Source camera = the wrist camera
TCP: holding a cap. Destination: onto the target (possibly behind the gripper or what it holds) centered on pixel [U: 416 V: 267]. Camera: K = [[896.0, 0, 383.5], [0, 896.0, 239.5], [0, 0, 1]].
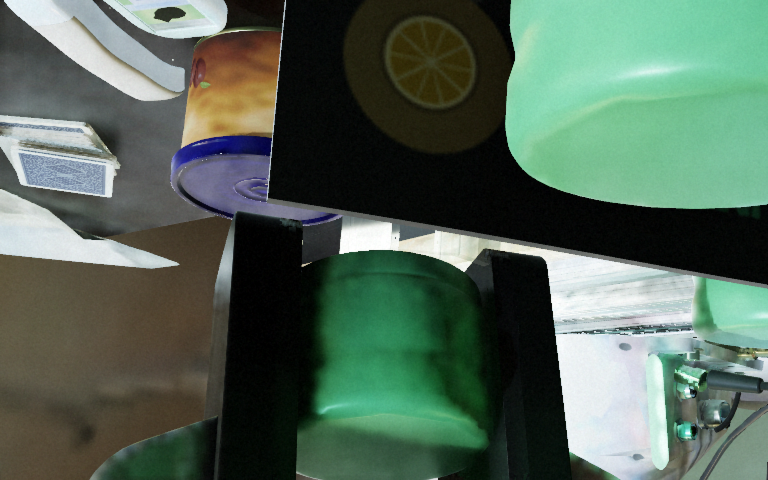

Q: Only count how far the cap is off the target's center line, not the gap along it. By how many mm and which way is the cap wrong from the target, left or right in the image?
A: 4.5 mm left
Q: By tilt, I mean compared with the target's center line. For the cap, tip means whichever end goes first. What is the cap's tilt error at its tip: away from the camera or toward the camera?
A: The tip is off by 20° away from the camera.
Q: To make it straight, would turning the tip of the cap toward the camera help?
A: Yes
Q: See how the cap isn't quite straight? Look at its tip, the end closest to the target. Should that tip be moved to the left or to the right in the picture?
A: Right
